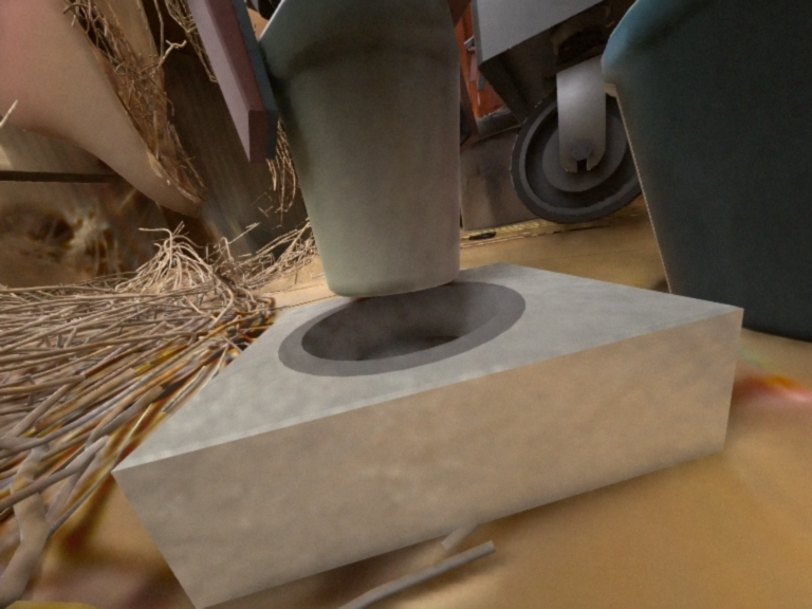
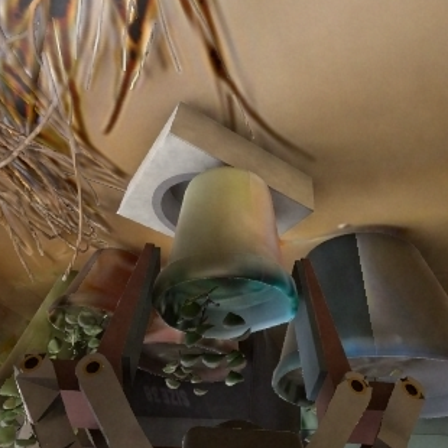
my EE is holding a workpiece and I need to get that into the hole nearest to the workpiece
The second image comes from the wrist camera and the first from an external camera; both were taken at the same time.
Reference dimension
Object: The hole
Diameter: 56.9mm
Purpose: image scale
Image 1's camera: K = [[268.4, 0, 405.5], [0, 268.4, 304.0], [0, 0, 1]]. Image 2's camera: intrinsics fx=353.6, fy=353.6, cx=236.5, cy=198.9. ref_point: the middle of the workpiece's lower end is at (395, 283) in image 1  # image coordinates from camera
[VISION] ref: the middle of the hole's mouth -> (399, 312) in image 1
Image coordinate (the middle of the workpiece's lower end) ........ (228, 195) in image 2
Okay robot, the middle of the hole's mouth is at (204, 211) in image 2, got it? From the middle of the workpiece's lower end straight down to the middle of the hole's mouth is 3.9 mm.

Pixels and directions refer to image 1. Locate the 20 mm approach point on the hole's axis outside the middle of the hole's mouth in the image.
(385, 245)

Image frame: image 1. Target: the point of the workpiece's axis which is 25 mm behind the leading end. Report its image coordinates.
(386, 217)

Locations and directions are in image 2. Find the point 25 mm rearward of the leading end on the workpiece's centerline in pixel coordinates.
(227, 228)

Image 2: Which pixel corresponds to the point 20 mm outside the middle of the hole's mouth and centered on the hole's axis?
(199, 236)

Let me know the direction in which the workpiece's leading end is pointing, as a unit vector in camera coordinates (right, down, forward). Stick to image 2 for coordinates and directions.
[0.00, -0.74, 0.67]

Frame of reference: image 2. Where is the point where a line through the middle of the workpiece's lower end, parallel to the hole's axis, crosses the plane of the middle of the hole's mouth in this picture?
(228, 190)

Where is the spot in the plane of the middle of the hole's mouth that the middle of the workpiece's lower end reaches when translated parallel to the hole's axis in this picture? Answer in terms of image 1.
(397, 293)

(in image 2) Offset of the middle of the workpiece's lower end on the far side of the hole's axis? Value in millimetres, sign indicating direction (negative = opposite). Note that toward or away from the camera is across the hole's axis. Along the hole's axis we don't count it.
-23.4

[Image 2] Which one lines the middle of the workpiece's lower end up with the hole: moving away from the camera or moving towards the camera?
Away

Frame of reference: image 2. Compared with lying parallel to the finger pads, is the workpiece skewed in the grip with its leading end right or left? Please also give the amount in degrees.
1° left

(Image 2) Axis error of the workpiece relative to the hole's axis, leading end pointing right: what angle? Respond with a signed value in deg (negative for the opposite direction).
-5

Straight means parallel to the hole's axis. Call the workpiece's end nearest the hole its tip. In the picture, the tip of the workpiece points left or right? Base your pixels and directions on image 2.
left
